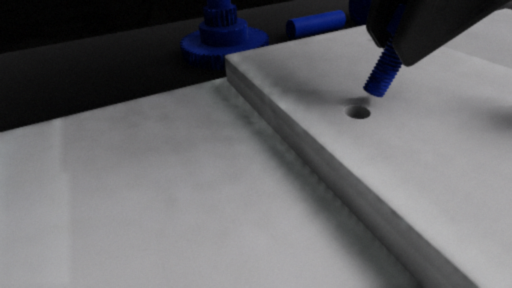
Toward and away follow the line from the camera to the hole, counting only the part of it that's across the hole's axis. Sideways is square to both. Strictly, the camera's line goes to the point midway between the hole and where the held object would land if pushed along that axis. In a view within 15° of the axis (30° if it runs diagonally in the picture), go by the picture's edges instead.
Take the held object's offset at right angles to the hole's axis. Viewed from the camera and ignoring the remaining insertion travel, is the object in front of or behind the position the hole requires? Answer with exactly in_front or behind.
behind
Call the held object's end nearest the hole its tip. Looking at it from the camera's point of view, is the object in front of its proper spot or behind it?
behind
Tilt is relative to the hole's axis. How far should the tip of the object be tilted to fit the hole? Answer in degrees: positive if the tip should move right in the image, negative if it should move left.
+14°
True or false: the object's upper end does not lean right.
false
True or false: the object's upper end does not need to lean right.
true
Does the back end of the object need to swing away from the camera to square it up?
No
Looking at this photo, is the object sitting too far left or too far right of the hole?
It's sitting too far right.
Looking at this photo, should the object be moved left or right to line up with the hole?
It should be moved left.
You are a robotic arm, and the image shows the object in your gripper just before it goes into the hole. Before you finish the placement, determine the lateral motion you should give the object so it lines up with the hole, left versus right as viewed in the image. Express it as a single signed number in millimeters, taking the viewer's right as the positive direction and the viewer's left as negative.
-3.5 mm
